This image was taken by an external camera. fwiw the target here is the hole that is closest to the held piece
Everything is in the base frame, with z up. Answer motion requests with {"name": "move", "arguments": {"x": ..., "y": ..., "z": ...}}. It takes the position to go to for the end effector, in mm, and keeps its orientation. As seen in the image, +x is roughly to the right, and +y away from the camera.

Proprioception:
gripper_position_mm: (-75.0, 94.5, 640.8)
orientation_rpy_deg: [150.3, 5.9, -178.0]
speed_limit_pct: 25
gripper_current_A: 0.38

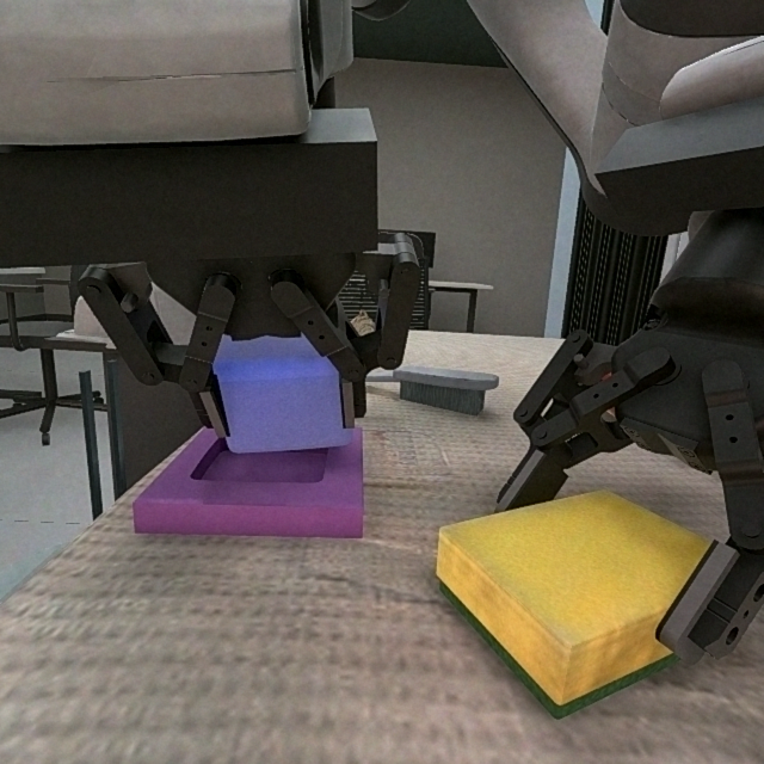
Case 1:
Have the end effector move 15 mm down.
{"name": "move", "arguments": {"x": -75.0, "y": 94.5, "z": 625.8}}
